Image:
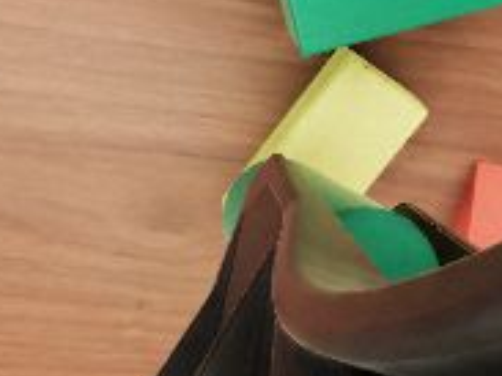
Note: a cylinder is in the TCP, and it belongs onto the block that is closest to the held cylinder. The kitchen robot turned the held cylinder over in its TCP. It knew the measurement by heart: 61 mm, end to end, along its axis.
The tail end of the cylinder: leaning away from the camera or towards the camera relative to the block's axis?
Towards

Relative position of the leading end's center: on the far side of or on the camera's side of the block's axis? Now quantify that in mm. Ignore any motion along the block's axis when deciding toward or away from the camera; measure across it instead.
Far side, 3.4 mm

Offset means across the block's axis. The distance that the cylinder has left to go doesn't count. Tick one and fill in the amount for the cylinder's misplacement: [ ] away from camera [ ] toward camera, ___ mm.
Away from camera, 3.4 mm

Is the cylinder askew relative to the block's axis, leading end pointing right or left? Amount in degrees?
Left, 13°

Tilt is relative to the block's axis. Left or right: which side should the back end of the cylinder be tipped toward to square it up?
Left

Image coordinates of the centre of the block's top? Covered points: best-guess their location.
(325, 169)

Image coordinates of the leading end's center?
(276, 214)

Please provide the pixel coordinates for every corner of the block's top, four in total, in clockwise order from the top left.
(352, 55), (431, 113), (301, 273), (220, 224)

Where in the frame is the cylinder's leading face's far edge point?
(295, 266)

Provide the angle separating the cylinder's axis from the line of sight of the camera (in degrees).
20°

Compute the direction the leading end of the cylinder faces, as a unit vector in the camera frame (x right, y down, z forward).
[-0.23, 0.04, 0.97]

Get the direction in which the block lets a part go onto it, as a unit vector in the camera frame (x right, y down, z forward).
[-0.09, -0.23, 0.97]

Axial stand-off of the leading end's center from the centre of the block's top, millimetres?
9.4 mm
